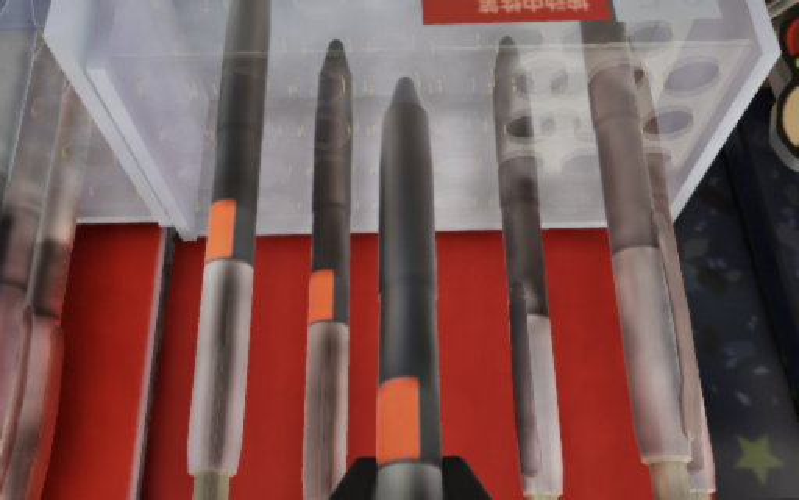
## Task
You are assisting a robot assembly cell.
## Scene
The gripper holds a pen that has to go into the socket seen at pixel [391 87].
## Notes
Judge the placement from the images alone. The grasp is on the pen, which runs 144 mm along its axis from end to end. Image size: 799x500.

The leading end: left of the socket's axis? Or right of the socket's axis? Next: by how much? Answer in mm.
right, 3 mm
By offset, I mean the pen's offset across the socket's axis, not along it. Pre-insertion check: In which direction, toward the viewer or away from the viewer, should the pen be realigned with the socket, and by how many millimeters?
Away from the viewer, 5 mm
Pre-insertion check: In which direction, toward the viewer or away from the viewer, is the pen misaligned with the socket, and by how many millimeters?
Toward the viewer, 5 mm
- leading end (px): [405, 80]
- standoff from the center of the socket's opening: 3 mm
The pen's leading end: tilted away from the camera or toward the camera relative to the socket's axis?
away
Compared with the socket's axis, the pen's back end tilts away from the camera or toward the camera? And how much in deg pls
toward, 9.6 deg
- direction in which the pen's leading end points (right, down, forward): [0.00, -0.79, 0.61]
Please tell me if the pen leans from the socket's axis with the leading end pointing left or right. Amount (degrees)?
right, 1.0 deg
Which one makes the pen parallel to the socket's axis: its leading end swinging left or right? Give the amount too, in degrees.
left, 1.0 deg
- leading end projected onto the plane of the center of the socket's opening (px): [405, 71]
